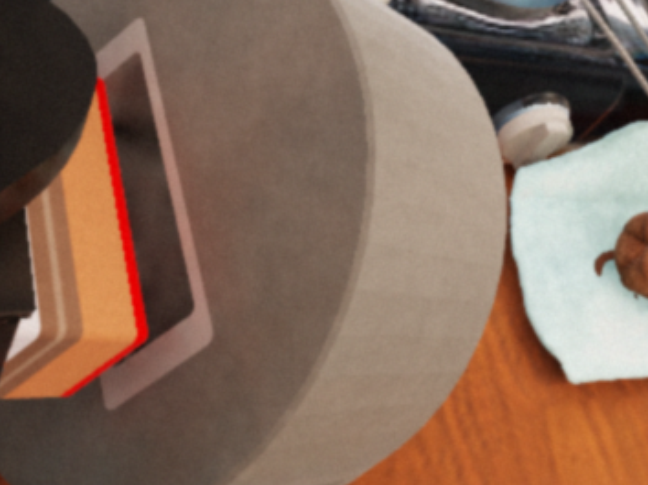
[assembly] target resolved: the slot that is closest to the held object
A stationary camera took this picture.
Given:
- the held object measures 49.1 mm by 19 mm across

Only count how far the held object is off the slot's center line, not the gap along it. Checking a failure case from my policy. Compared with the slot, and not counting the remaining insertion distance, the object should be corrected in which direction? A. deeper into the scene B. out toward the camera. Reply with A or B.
B

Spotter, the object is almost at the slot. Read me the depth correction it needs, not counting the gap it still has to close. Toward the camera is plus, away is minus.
+2.6 mm

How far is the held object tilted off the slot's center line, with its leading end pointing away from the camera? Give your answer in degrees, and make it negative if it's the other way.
-1

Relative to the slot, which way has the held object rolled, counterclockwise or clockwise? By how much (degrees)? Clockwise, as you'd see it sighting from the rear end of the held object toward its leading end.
counterclockwise, 1°

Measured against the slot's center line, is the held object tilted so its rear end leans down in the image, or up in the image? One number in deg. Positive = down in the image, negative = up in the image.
-1

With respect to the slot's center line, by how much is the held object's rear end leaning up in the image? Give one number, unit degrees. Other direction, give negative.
1

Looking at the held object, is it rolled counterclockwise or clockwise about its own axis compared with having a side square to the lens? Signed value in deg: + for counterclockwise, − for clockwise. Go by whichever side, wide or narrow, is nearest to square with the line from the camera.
34
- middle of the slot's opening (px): (125, 203)
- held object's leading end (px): (90, 230)
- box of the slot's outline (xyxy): [64, 49, 197, 370]
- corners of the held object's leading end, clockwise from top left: (36, 134), (108, 78), (155, 345), (71, 397)
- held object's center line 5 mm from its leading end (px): (59, 224)
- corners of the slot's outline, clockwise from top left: (64, 107), (139, 49), (197, 317), (109, 370)
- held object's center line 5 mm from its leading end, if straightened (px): (59, 225)
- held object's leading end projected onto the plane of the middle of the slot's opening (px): (107, 232)
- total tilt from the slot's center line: 2°
